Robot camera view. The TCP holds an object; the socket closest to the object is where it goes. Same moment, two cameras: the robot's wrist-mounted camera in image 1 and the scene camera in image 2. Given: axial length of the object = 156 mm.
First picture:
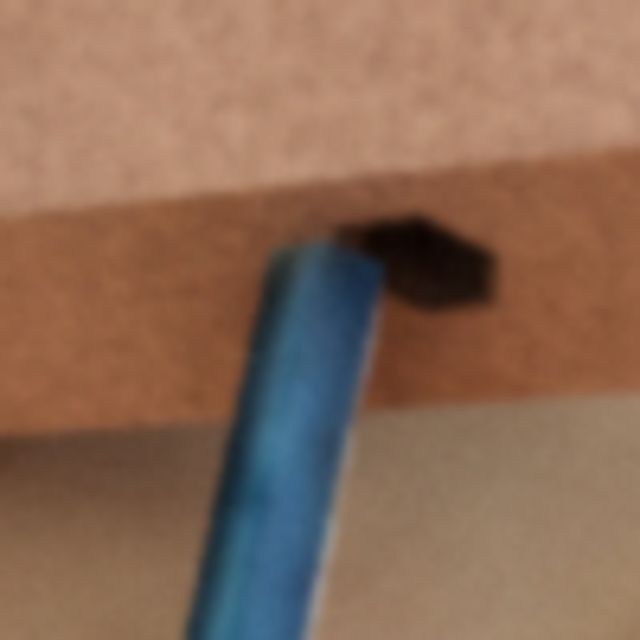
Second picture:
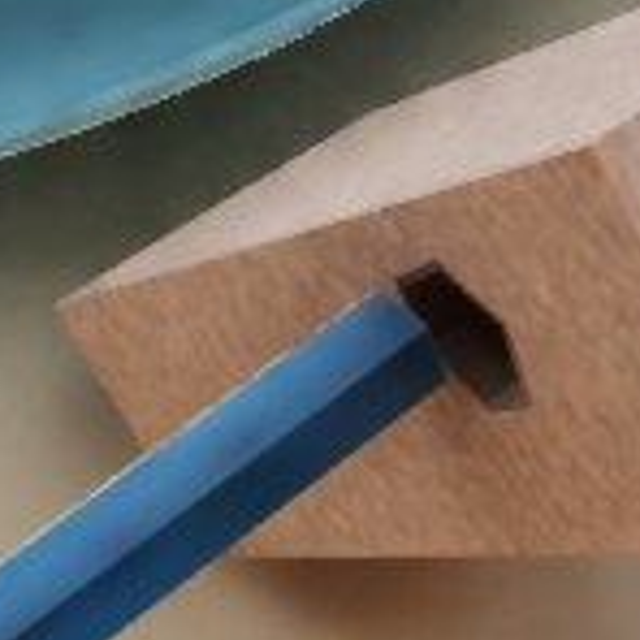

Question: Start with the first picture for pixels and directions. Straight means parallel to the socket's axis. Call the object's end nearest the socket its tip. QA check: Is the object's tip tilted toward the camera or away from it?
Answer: The tip is tilted 2.6° toward the camera.

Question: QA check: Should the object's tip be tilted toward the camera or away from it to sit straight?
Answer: The tip should be tilted 2.6° away from the camera.

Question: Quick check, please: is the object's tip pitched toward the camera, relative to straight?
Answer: Yes

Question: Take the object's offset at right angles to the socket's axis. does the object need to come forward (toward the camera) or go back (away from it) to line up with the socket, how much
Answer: forward, 1.9 mm

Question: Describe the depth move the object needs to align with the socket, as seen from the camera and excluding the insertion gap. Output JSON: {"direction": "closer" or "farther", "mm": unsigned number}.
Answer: {"direction": "closer", "mm": 1.9}

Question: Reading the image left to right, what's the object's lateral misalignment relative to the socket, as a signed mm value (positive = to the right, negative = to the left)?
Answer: -5.2 mm

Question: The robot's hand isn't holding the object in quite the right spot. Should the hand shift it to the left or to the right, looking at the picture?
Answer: It should shift it to the right.

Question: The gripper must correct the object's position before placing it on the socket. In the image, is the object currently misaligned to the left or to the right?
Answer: To the left
